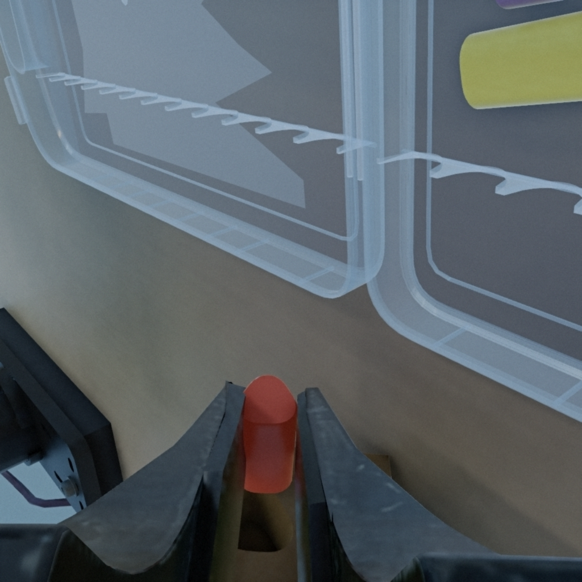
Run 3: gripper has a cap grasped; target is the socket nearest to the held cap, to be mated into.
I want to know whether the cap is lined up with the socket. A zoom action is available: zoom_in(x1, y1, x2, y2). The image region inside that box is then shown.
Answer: zoom_in(140, 310, 410, 580)
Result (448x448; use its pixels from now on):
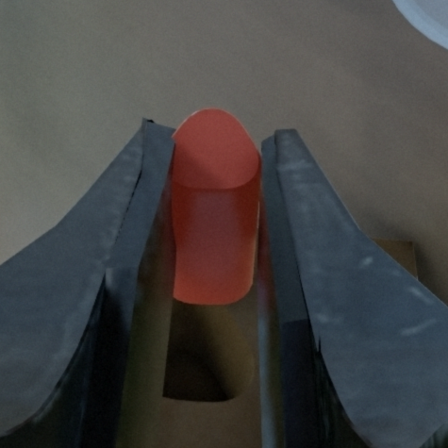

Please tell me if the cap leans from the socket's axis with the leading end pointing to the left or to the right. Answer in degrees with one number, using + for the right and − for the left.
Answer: 5

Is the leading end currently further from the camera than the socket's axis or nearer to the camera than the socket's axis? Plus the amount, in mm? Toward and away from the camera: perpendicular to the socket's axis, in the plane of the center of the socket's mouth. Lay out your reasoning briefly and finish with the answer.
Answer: Leading end at (208, 267), socket at (195, 350)
Gap along the axis ≈ 16.6 mm
Pushed straight in, it lands at (194, 327)
Its miss has a component of 22.3 px further from the camera
Scale that way ≈ 6.04 px/mm
Offset = 22.3 / 6.04 = 3.7 mm
Answer: 3.7 mm further

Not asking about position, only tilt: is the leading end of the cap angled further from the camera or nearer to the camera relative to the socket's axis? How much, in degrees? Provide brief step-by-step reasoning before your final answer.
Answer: If it were straight, the cap would be seen about 33° from end-on
It's seen about 25° from end-on
Its rear end leans 33 - 25 = 8° nearer to the camera, so its leading end points further from the camera
Answer: 8° further

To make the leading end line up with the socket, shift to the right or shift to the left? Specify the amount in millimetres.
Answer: 0.9 mm right

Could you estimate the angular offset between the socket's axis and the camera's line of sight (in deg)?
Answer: 29

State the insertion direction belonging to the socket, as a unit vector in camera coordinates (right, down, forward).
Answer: [-0.15, 0.72, 0.67]

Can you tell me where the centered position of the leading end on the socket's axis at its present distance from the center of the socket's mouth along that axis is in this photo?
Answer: (209, 291)

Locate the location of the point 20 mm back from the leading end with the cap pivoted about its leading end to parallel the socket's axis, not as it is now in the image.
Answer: (227, 184)
